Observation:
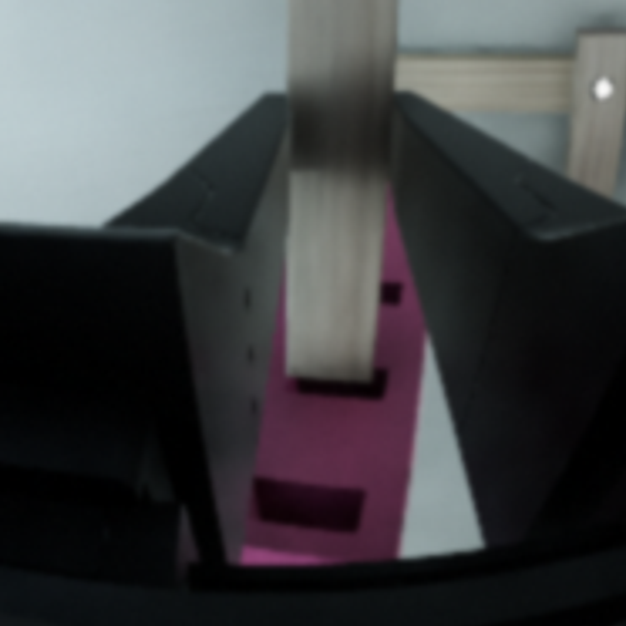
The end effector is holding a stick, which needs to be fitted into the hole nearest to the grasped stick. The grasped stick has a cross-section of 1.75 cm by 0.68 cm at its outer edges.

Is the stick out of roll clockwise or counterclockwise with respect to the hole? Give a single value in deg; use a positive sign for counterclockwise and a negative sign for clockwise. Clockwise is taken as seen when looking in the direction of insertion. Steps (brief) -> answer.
Across its leading end, its midline runs from (289,368) to (371,372)
Matched to the hole, that would run from (290,364) to (371,376)
So it's rolled about 8° counterclockwise
So: 8
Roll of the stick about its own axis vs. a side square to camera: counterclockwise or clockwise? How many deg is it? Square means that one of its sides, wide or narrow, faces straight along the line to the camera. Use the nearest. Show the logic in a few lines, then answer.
Across its leading end, its midline runs from (289,368) to (371,372)
Square to the camera, that would run from (289,368) to (371,371)
So it's rolled about 1° clockwise
So: clockwise, 1 degree
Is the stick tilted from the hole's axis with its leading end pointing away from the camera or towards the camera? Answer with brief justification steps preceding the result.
If it were straight, the stick would be seen about 48° from end-on
It's seen about 44° from end-on
Its rear end leans 48 - 44 = 4° towards the camera, so its leading end points away from the camera
So: away
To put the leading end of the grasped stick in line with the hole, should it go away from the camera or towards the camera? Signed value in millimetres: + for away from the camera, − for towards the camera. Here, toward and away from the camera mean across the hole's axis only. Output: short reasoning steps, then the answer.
Leading end at (330,370), hole at (337,380)
Gap along the axis ≈ 1.1 mm
Pushed straight in, it lands at (330,374)
Its miss has a component of 6.9 px away from the camera
Scale that way ≈ 3.06 px/mm
Offset = 6.9 / 3.06 = 2.3 mm
So: -2.3
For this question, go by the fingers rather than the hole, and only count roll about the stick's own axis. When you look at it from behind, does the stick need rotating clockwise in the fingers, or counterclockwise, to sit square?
counterclockwise
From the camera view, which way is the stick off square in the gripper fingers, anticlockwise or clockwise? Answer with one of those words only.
clockwise
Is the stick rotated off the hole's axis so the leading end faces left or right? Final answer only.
left
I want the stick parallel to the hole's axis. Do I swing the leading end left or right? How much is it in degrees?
right, 4 degrees
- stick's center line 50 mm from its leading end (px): (338,167)
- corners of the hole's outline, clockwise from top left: (295,361), (389,368), (383,400), (284,391)
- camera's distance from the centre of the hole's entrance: 14.3 cm
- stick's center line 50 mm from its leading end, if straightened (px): (318,159)
